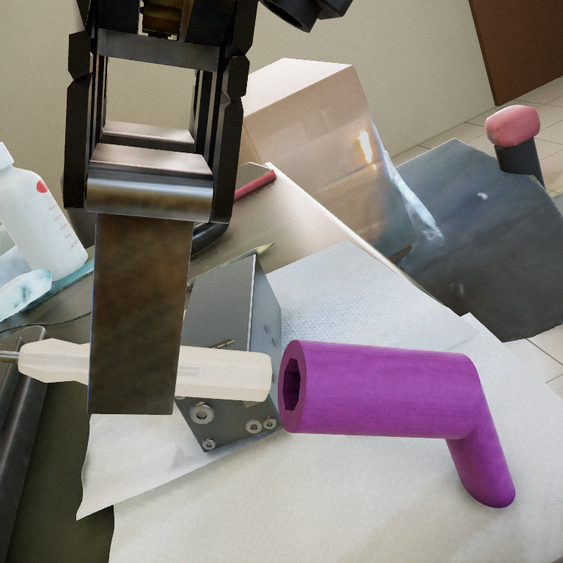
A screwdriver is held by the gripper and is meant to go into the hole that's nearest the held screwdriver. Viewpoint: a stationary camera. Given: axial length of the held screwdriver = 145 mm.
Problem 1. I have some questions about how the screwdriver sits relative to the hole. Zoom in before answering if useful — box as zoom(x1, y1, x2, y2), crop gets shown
zoom(170, 300, 340, 470)
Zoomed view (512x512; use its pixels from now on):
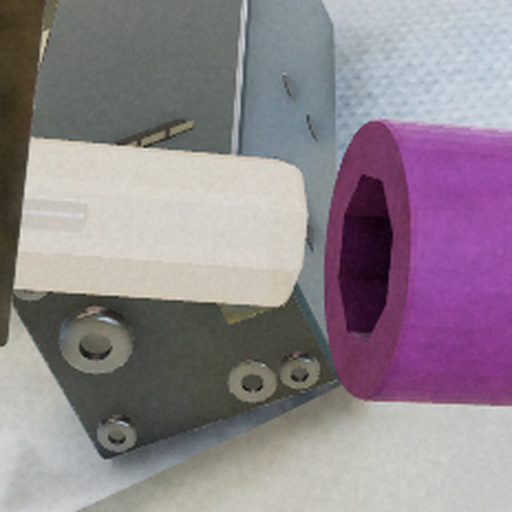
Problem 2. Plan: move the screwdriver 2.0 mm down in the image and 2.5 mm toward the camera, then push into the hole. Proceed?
Yes. It's already straight, so go ahead.
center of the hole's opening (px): [364, 257]
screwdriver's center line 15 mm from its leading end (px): [152, 222]
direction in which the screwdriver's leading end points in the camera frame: [0.96, 0.12, 0.26]
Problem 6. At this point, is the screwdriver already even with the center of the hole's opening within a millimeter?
no
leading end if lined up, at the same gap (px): [297, 253]
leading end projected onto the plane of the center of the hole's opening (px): [358, 237]
